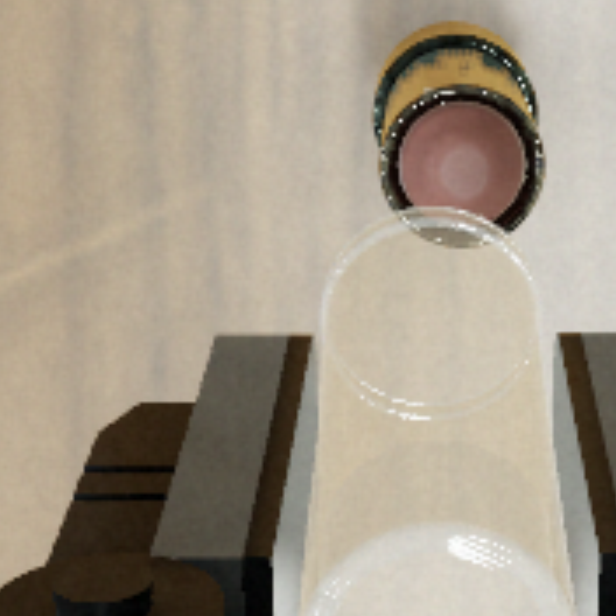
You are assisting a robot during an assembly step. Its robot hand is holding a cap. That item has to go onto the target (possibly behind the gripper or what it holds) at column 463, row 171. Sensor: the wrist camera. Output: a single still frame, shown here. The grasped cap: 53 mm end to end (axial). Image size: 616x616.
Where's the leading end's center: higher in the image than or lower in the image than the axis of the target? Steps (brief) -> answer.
Leading end at (431,307), target at (463,171)
Gap along the axis ≈ 14.5 mm
Pushed straight on, it lands at (430,274)
Its miss has a component of 103.0 px toward the bottom of the picture
Scale that way ≈ 11.09 px/mm
Offset = 103.0 / 11.09 = 9.3 mm
Answer: lower
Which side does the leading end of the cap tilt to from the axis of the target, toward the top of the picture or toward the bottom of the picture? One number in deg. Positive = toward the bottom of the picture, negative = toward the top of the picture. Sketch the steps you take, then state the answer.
Leading end at (431,307)
30 mm back along its center line: (434,478)
If it were straight, that would be at (433,392)
The difference has a component of 88.2 px toward the bottom of the picture
At about 13.99 px/mm, that's 88.2 / 13.99 = 6.3 mm
Its rear end leans asin(6.3 / 30) = 12° that way, so its leading end points toward the top of the picture
Answer: -12
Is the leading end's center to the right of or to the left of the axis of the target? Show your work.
Leading end at (431,307), target at (463,171)
Gap along the axis ≈ 14.5 mm
Pushed straight on, it lands at (430,274)
Its miss has a component of 32.6 px to the left
Scale that way ≈ 11.24 px/mm
Offset = 32.6 / 11.24 = 2.9 mm
Answer: left
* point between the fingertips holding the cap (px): (437,505)
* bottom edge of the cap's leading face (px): (432,406)
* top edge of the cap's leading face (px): (431,205)
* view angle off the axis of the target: 8°
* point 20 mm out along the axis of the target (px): (467,206)
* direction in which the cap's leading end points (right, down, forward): [-0.06, -0.31, 0.95]
